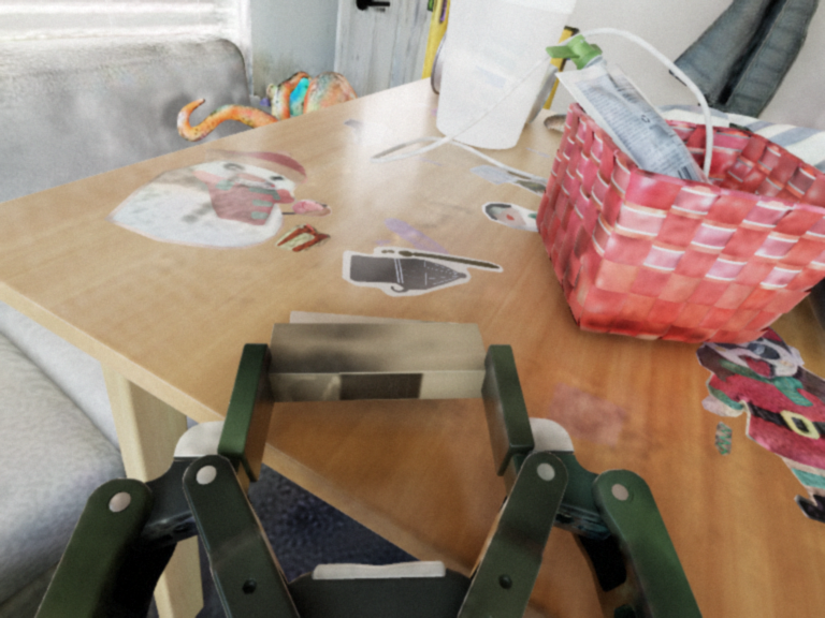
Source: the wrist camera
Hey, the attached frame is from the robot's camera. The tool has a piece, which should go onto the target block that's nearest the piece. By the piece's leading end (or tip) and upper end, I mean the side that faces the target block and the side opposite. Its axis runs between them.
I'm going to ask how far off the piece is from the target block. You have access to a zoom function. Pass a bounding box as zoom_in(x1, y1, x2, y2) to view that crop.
zoom_in(110, 120, 570, 580)
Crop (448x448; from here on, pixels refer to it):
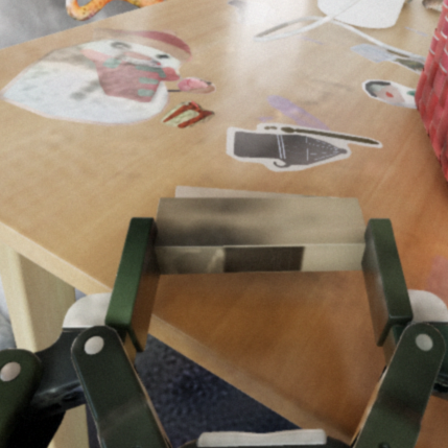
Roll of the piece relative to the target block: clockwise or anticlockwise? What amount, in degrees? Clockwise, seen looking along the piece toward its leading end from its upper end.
Anticlockwise, 1°
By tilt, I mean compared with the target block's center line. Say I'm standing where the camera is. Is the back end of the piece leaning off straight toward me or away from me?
Toward
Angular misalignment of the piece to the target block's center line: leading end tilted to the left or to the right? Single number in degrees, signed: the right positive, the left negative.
5
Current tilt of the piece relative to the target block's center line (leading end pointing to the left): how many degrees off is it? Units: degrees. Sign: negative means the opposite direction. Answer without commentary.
-5
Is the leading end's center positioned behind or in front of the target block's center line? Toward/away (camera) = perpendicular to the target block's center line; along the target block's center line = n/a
In front
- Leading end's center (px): (261, 247)
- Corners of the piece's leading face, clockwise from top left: (162, 225), (351, 223), (364, 271), (154, 275)
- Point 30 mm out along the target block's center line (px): (271, 153)
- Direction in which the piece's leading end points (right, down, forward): [-0.09, 0.76, 0.64]
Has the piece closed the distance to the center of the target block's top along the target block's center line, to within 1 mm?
No
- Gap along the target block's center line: 6.2 mm
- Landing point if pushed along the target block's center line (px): (259, 258)
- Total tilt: 5°
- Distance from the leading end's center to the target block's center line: 28.4 mm
